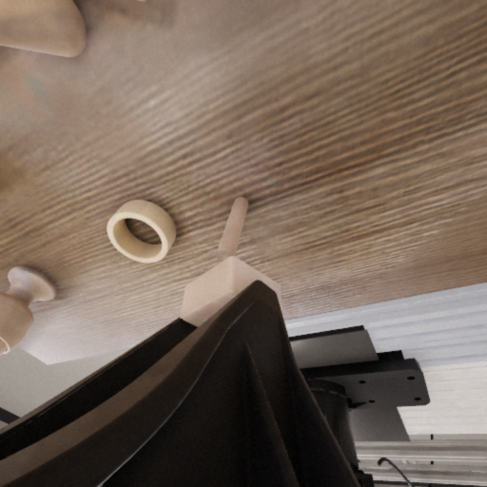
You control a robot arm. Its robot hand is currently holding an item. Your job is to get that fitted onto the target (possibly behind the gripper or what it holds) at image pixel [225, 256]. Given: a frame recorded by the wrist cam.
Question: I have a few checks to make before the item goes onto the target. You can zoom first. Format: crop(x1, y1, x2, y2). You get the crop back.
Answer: crop(150, 200, 300, 350)
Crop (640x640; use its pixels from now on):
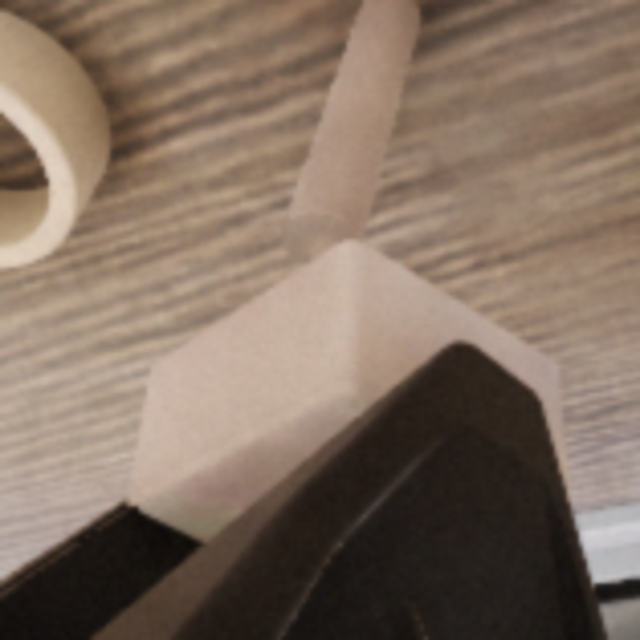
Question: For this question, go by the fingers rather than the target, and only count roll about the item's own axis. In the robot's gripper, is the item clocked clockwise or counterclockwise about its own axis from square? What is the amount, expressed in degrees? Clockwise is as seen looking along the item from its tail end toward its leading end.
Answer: counterclockwise, 7 degrees
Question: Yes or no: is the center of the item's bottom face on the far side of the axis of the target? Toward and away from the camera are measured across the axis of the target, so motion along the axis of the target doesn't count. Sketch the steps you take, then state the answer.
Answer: Leading end at x=353, y=366, target at x=320, y=242
Gap along the axis ≈ 14.3 mm
Pushed straight on, it lands at x=377, y=270
Its miss has a component of 12.1 px away from the camera
Scale that way ≈ 6.75 px/mm
Offset = 12.1 / 6.75 = 1.8 mm
Final answer: yes
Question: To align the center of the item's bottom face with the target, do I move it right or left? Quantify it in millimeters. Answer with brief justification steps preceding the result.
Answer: Leading end at x=353, y=366, target at x=320, y=242
Gap along the axis ≈ 14.3 mm
Pushed straight on, it lands at x=377, y=270
Its miss has a component of 62.2 px right
Scale that way ≈ 9.27 px/mm
Offset = 62.2 / 9.27 = 6.7 mm
Final answer: left, 6.7 mm
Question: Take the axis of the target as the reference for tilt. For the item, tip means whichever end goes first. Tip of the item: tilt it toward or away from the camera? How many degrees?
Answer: Away, 8°
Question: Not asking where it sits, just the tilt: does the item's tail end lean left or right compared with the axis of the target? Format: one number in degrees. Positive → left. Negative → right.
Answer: -10
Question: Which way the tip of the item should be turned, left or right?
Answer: It should be turned to the right.
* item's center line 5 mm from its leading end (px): x=352, y=410
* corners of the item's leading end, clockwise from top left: x=144, y=367, x=351, y=232, x=564, y=364, x=355, y=468
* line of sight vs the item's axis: 57 degrees
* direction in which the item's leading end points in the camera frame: [0.01, -0.74, 0.67]
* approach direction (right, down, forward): [0.15, -0.61, 0.78]
